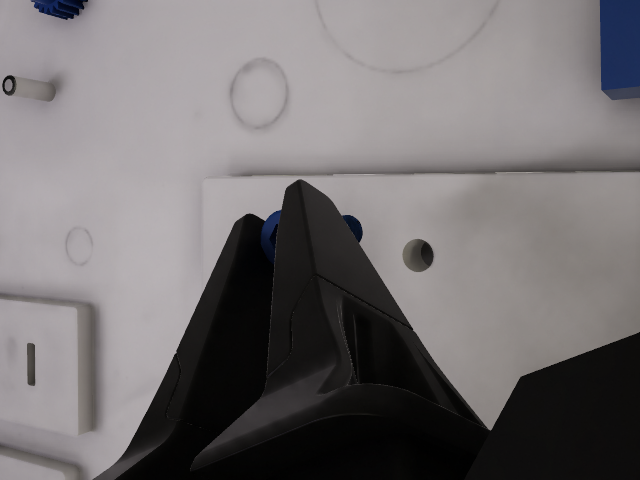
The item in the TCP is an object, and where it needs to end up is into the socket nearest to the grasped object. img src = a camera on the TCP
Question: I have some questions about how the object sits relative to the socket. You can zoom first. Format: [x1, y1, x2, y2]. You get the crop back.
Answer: [290, 130, 460, 300]
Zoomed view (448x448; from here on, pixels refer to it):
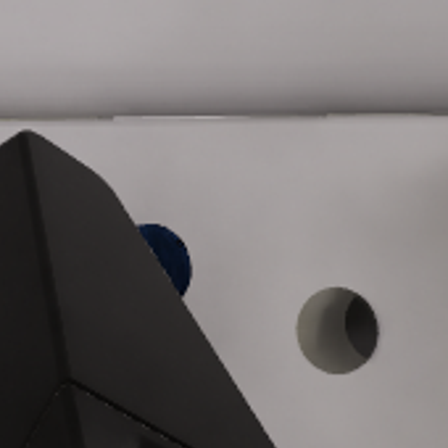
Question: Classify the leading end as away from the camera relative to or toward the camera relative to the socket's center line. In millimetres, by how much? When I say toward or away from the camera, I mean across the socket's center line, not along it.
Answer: away, 5.9 mm
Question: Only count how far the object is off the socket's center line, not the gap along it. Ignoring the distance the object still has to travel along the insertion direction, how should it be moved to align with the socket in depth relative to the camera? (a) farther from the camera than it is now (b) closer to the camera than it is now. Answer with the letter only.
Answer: b
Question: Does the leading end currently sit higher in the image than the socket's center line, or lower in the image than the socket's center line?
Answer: higher
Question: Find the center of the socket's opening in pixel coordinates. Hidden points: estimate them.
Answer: [336, 330]
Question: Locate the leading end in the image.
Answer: [154, 267]
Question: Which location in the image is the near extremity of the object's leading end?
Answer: [192, 262]
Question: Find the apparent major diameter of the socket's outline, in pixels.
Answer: 86 px
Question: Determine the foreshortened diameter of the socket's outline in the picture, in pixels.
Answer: 80 px
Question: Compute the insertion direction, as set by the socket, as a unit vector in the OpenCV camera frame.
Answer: [0.49, -0.04, 0.87]
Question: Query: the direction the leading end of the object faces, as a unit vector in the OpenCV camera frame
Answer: [0.53, -0.07, 0.84]
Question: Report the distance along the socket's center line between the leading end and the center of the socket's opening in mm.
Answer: 28.5 mm
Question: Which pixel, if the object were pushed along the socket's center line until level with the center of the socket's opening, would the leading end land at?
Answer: [275, 259]
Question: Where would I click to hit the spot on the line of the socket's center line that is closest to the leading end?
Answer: [221, 349]
